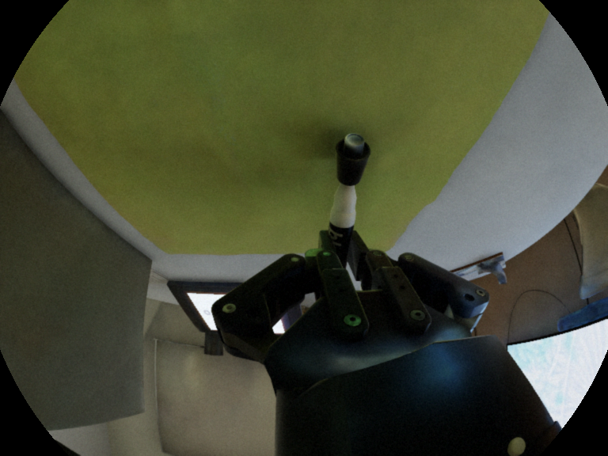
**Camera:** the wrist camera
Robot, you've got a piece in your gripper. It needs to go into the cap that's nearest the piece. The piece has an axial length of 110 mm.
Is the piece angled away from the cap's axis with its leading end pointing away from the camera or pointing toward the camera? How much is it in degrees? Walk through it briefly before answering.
Leading end at (347, 182)
50 mm back along its center line: (338, 244)
If it were straight, that would be at (340, 220)
The difference has a component of 26.9 px toward the camera
At about 1.16 px/mm, that's 26.9 / 1.16 = 23.2 mm
Its tail end leans asin(23.2 / 50) = 28° that way, so its leading end points away from the camera
Final answer: 28 deg away

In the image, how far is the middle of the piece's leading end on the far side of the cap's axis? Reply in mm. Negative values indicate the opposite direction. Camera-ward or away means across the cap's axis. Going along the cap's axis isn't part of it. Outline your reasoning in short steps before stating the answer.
Leading end at (347, 182), cap at (348, 176)
Gap along the axis ≈ 3.5 mm
Pushed straight in, it lands at (348, 178)
Its miss has a component of 2.9 px toward the camera
Scale that way ≈ 1.24 px/mm
Offset = 2.9 / 1.24 = 2.3 mm
Final answer: -2.3

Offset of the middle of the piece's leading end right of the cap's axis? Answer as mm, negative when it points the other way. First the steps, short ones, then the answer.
Leading end at (347, 182), cap at (348, 176)
Gap along the axis ≈ 3.5 mm
Pushed straight in, it lands at (348, 178)
Its miss has a component of 0.3 px left
Scale that way ≈ 1.64 px/mm
Offset = 0.3 / 1.64 = 0.2 mm
Final answer: -0.2

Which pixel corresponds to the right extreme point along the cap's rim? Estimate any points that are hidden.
(360, 178)

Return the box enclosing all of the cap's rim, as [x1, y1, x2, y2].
[336, 167, 360, 185]

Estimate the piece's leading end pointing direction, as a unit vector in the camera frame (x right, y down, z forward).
[0.03, -0.81, -0.59]

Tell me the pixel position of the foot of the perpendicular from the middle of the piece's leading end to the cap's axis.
(348, 179)
